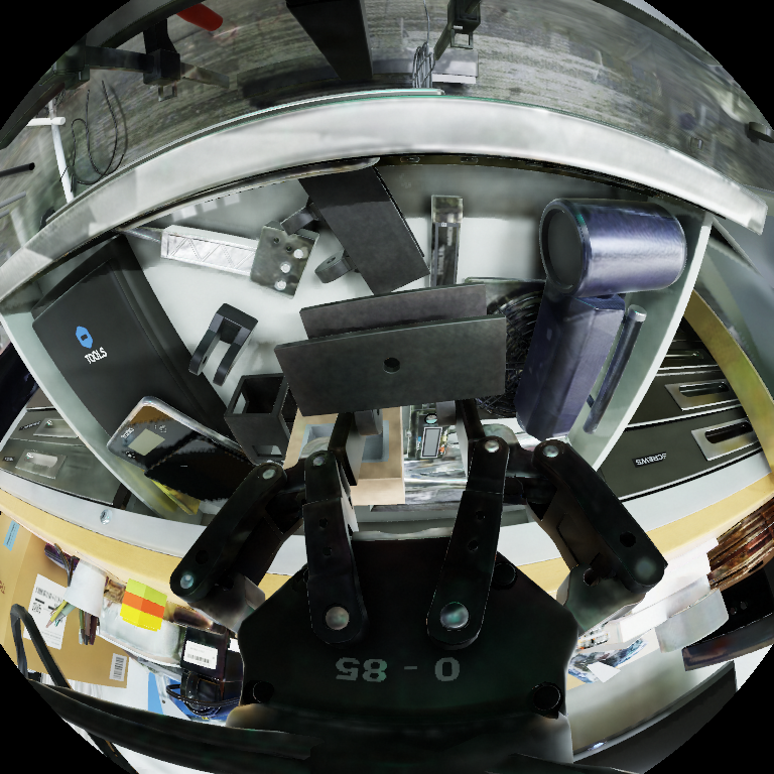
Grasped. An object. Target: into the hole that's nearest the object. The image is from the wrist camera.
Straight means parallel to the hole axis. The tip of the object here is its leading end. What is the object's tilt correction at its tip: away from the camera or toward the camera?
The tip needs 5° away from the camera.
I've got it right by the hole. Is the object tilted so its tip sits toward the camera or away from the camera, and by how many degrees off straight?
Tip toward the camera, 5°
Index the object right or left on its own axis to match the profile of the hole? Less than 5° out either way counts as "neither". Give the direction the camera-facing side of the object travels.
neither
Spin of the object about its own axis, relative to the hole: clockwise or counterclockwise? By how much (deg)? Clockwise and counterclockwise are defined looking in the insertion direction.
Clockwise, 1°
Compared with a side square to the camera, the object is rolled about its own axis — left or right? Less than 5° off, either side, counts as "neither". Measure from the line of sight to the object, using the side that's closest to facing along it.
Left
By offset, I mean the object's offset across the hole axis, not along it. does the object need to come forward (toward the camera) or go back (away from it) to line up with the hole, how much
back, 20.3 mm
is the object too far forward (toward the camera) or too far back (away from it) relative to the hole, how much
too far forward, 20.3 mm
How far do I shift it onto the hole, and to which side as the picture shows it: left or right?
34.1 mm to the left
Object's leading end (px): (409, 424)
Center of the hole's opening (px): (343, 442)
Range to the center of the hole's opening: 18.0 cm
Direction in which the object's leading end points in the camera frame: [0.18, 0.77, 0.61]
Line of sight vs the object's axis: 45°
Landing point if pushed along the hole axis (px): (412, 459)
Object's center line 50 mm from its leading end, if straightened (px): (403, 329)
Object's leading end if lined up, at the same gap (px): (333, 407)
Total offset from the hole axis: 39.7 mm
